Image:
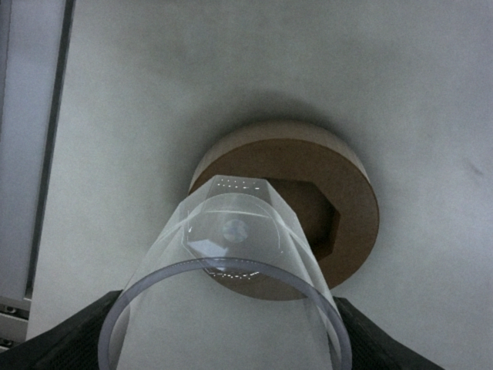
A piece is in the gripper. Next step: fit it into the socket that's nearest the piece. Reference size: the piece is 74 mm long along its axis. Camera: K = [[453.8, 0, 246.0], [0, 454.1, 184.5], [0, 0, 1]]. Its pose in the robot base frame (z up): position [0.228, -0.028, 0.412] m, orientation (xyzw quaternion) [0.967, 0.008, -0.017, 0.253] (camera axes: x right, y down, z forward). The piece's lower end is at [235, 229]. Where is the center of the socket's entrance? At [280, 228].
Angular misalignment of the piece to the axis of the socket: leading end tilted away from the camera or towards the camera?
Away

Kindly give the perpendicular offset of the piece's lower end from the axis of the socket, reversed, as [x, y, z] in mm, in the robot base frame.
[18.6, -7.5, 0.0]

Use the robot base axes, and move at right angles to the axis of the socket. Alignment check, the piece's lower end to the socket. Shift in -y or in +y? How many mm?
7 mm -y

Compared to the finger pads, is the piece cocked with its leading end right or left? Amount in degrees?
0°

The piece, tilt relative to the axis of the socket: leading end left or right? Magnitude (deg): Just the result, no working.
1° left

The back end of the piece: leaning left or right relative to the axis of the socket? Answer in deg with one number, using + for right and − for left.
+1

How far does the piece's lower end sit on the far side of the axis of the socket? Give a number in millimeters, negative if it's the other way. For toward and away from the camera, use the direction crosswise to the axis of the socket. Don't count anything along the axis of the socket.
-8

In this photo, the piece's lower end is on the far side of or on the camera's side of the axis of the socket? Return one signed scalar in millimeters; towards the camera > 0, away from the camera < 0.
+8

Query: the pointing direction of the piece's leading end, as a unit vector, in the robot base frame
[-0.02, -0.11, -0.99]

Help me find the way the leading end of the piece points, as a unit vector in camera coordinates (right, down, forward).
[0.02, -0.39, 0.92]

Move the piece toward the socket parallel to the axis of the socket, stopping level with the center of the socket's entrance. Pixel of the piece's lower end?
[237, 213]

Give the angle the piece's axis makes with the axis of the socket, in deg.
7
